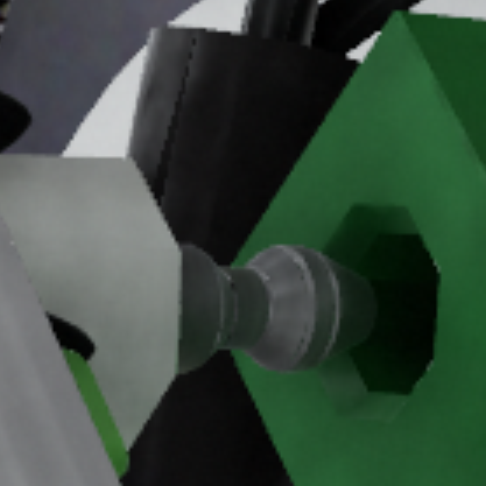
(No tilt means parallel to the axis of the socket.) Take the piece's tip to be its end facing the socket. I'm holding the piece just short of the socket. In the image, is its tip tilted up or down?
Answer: Up
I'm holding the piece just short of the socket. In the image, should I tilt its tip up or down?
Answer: Down
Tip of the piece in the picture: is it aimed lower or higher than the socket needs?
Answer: higher
